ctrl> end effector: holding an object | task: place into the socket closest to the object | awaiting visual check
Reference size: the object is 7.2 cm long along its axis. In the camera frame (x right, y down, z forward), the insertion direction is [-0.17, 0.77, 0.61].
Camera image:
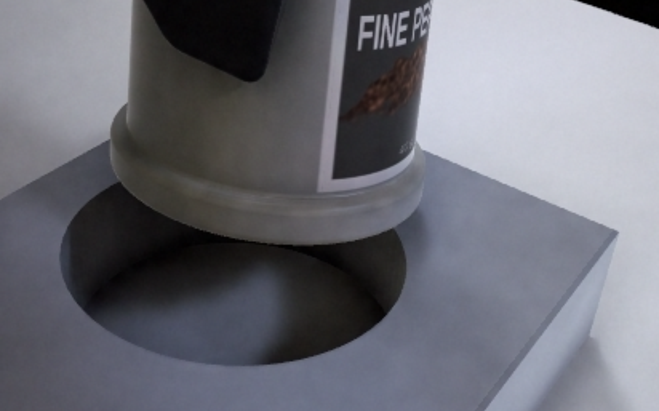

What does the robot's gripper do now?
Swing the object's back end 3° left and 8° toward the camera, pivoting on its leading end. Shift the object 4.4 mm left and 14.4 mm toward the camera. Then slide it straight in.
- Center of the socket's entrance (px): (239, 250)
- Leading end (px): (271, 172)
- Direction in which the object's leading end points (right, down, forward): [-0.20, 0.85, 0.49]
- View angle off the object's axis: 64°
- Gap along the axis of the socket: 3.9 mm
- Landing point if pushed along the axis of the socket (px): (270, 193)
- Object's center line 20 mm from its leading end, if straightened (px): (273, 55)
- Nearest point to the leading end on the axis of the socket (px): (239, 228)
